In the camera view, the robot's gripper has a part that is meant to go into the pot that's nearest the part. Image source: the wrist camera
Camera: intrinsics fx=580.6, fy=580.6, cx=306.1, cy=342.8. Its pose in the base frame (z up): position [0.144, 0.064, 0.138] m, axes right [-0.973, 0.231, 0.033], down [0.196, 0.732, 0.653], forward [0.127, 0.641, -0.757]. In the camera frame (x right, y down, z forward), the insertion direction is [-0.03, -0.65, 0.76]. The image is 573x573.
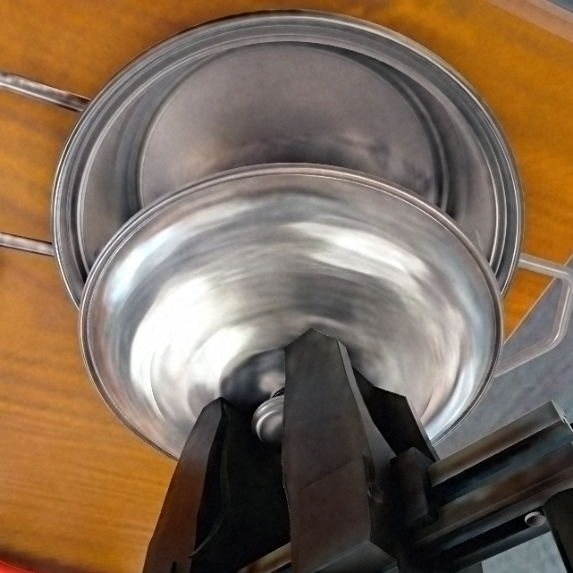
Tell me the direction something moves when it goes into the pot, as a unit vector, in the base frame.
[0.00, 0.00, -1.00]
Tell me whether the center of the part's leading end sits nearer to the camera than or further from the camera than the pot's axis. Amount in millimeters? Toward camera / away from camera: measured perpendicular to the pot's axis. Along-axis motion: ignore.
Further, 20 mm
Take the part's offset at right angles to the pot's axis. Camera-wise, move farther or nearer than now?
Nearer
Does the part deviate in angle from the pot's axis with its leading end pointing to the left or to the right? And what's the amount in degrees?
Right, 1.2°
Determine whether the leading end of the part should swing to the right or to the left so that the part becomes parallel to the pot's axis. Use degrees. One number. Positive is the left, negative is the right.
1.2
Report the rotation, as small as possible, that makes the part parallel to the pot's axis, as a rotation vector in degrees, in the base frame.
[0, -1, 0]
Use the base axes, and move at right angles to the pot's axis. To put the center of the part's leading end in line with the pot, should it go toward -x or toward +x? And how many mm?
-x, 4 mm
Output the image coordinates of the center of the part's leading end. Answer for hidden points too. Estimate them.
(294, 353)
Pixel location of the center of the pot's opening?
(290, 270)
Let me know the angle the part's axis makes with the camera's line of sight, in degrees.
42.0°
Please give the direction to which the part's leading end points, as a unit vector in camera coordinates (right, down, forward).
[-0.01, -0.66, 0.75]
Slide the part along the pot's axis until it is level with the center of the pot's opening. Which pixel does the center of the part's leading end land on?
(294, 338)
